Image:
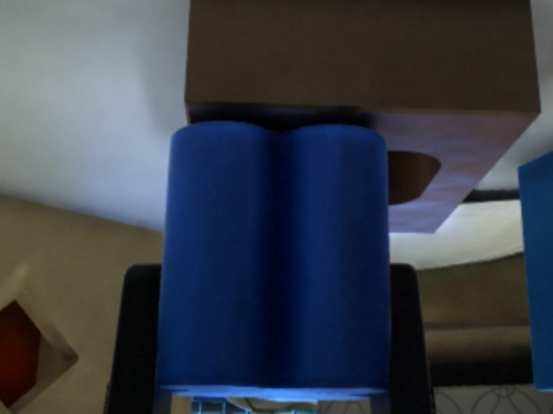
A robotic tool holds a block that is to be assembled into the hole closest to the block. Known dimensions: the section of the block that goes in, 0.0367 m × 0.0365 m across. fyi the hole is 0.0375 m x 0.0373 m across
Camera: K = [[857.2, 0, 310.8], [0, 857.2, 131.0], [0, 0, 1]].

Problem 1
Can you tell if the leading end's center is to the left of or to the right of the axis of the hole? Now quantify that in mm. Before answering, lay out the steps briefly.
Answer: Leading end at (276, 158), hole at (340, 180)
Gap along the axis ≈ 3.1 mm
Pushed straight in, it lands at (276, 141)
Its miss has a component of 63.1 px to the left
Scale that way ≈ 5.22 px/mm
Offset = 63.1 / 5.22 = 12.1 mm
Final answer: Left, 12.1 mm
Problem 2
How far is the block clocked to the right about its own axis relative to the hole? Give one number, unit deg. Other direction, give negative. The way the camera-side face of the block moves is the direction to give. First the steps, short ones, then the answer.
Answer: Across its leading end, its midline runs from (173, 155) to (377, 160)
Matched to the hole, that would run from (173, 155) to (377, 160)
So it's rolled about 0°
Final answer: 0
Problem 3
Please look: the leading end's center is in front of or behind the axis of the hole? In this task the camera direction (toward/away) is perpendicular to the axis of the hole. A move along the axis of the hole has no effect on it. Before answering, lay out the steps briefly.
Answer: Leading end at (276, 158), hole at (340, 180)
Gap along the axis ≈ 3.1 mm
Pushed straight in, it lands at (276, 141)
Its miss has a component of 38.0 px toward the viewer
Scale that way ≈ 1.68 px/mm
Offset = 38.0 / 1.68 = 22.6 mm
Final answer: In front
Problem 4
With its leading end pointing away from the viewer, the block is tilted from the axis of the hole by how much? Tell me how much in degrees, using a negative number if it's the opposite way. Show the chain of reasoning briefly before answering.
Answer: If it were straight, the block would be seen about 71° from end-on
It's seen about 71° from end-on
Its back end leans 71 - 71 = 0°
Final answer: 0
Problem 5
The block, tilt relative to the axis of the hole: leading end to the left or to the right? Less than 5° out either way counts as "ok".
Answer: ok
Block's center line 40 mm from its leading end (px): (274, 392)
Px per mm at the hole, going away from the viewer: 1.5
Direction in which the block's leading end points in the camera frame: [0.00, -0.94, 0.35]
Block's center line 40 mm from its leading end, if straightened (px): (272, 392)
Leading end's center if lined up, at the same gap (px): (340, 194)
